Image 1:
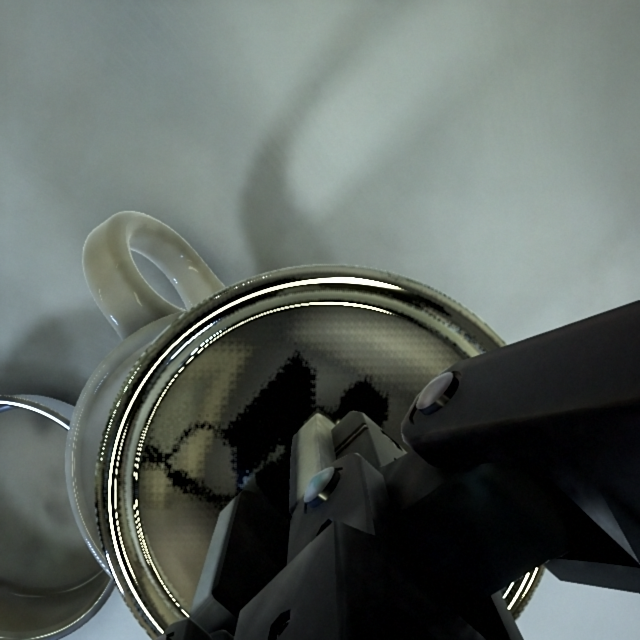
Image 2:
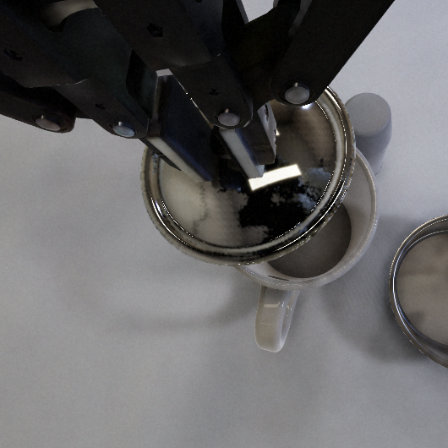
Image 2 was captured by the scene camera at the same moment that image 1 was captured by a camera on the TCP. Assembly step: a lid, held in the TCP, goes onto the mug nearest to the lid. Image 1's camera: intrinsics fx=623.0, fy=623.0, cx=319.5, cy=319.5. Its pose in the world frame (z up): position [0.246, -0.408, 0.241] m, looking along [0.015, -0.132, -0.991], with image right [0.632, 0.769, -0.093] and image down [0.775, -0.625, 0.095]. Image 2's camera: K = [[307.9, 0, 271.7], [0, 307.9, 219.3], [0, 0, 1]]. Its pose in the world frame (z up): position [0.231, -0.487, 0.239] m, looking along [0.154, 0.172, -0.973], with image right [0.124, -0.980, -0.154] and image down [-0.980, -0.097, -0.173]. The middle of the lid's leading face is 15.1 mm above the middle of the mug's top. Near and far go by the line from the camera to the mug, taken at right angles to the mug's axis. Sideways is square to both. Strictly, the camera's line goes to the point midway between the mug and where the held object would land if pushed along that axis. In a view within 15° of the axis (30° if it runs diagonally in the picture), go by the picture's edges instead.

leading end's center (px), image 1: (329, 493)
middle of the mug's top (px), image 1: (224, 475)
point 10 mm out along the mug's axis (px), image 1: (213, 490)
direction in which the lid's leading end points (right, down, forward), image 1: [-0.02, -0.10, 0.99]
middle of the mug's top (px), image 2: (290, 202)
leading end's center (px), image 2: (242, 156)
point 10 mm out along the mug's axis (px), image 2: (288, 196)
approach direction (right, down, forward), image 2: [0.15, 0.17, 0.97]
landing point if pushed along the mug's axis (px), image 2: (250, 168)
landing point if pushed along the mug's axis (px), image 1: (334, 470)

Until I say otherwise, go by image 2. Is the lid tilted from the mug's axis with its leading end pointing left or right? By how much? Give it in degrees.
1° right

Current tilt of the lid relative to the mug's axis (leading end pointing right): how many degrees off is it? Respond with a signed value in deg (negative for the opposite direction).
1

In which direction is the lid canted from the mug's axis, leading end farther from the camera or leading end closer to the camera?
closer

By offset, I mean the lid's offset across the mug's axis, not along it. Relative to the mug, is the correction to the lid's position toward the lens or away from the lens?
Toward the lens

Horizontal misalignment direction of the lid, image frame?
left

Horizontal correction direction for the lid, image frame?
right

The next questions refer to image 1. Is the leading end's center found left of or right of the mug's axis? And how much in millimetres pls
23.4 mm right

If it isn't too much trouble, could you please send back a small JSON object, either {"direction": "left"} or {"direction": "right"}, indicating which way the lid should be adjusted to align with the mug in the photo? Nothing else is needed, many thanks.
{"direction": "left"}
